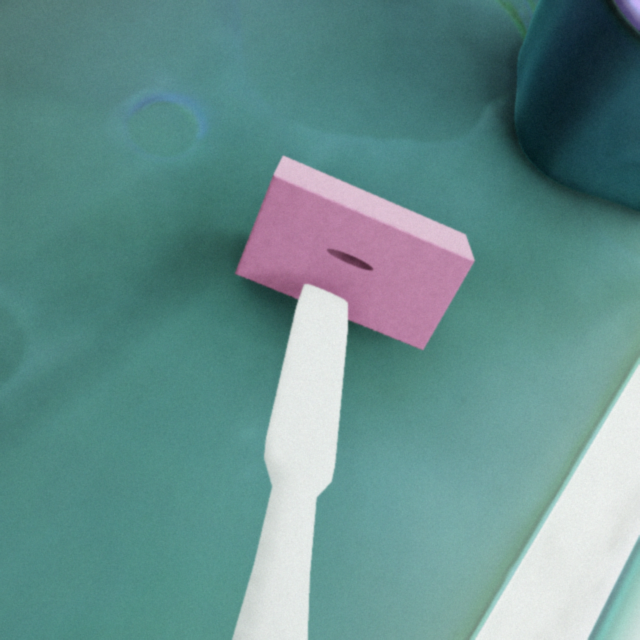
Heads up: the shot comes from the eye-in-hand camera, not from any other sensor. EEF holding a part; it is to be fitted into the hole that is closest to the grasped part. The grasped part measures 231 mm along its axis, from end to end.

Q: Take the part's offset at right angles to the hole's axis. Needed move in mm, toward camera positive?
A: 7 mm

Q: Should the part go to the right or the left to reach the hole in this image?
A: The right

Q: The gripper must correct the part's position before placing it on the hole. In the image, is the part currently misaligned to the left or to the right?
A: To the left
